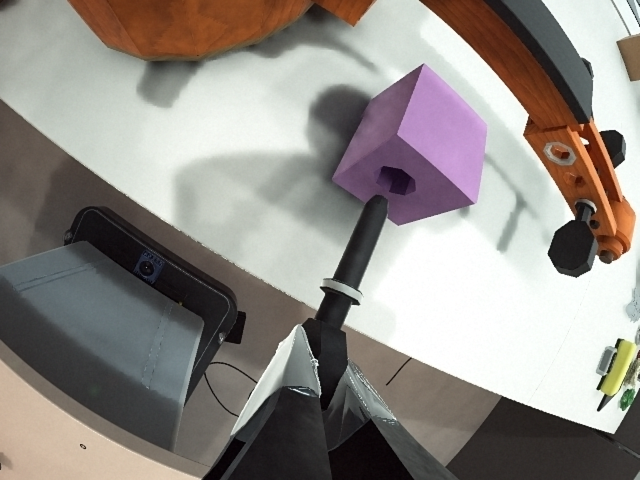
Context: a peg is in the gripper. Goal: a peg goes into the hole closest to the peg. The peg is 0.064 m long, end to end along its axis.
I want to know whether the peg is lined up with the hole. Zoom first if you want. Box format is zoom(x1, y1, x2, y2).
zoom(290, 170, 440, 320)
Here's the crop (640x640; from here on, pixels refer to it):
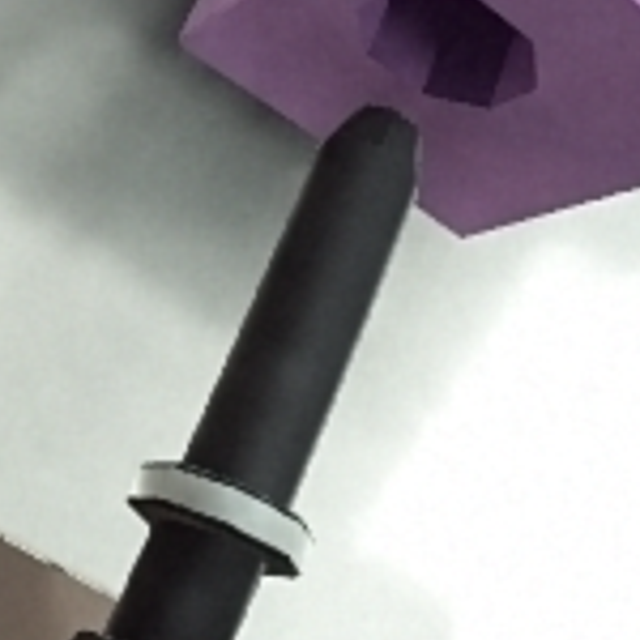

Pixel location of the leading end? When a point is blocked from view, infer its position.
(387, 123)

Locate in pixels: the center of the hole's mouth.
(447, 48)

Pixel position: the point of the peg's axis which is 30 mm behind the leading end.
(223, 513)

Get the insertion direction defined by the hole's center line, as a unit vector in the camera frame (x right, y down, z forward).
[0.41, -0.86, 0.30]

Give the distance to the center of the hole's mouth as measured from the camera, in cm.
8.5 cm

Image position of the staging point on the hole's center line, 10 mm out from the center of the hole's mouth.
(401, 169)

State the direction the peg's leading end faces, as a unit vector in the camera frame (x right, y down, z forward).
[0.41, -0.86, 0.31]

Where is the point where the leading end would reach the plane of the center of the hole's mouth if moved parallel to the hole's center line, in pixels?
(404, 81)

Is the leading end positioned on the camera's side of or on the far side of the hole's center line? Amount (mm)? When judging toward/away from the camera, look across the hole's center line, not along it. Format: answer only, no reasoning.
far side, 6 mm

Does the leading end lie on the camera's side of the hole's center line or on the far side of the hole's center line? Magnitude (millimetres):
far side, 6 mm

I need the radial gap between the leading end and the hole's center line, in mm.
6 mm
